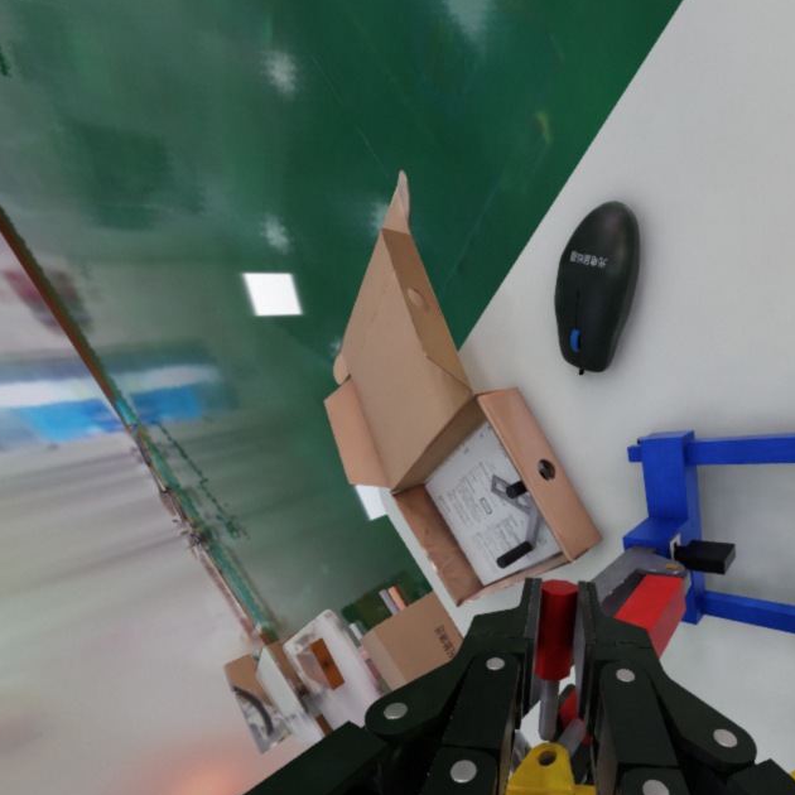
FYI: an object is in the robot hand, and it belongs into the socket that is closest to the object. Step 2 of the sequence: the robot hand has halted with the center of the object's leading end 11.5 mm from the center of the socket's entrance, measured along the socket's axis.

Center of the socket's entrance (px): x=546, y=757
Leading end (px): x=546, y=736
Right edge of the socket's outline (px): x=555, y=754
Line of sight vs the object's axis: 49.7°
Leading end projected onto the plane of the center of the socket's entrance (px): x=552, y=761

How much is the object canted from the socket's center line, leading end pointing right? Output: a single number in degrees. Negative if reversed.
-15.4

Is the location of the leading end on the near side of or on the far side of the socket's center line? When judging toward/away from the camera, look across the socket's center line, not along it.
Near side

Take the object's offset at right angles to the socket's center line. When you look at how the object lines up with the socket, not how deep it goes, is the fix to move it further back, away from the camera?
Yes

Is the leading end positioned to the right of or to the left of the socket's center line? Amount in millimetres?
Right, 2 mm

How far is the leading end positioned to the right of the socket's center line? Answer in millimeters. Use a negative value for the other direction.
2

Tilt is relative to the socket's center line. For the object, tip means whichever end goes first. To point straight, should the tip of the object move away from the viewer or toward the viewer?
away

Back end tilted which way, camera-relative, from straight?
Away from the camera.
